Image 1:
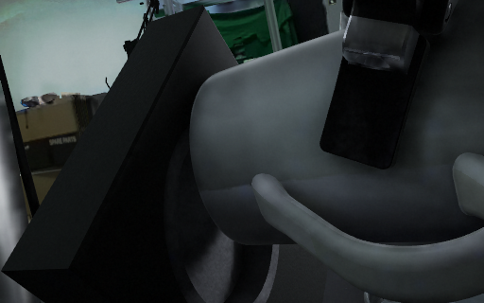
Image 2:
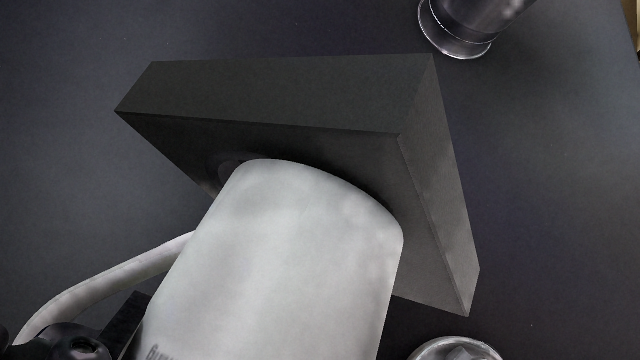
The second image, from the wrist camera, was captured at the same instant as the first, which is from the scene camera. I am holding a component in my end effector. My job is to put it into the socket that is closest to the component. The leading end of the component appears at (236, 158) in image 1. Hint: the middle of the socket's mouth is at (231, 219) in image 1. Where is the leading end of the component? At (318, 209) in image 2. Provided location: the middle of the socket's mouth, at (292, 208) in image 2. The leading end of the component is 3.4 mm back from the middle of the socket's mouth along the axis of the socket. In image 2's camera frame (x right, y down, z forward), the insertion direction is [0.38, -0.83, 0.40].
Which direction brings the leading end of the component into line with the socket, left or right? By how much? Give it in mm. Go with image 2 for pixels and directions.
left, 9.9 mm

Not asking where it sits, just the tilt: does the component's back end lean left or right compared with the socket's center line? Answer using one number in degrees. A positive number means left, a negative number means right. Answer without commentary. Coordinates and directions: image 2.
-1

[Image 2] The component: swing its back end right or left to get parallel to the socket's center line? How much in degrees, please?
left, 1 deg

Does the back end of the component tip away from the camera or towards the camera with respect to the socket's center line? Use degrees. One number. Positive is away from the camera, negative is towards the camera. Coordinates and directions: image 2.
-1

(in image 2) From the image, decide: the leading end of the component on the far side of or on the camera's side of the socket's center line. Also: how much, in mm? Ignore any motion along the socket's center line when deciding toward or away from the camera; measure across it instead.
camera's side, 23.1 mm

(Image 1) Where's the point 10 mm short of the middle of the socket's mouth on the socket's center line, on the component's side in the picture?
(252, 217)

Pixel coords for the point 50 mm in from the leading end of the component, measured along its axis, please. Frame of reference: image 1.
(353, 138)

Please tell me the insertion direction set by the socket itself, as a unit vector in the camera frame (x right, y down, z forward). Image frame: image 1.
[-0.86, 0.13, 0.49]

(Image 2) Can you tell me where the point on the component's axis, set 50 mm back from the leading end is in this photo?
(265, 335)

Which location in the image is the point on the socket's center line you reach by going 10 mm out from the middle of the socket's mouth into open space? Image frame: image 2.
(283, 228)

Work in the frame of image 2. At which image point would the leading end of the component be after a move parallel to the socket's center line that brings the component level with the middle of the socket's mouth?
(321, 202)

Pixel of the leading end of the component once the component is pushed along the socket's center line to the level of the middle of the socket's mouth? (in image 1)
(229, 159)

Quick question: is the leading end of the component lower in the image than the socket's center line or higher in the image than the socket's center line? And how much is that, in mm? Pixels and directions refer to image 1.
higher, 24.7 mm

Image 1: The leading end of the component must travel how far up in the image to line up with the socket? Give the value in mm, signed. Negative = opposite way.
-24.7
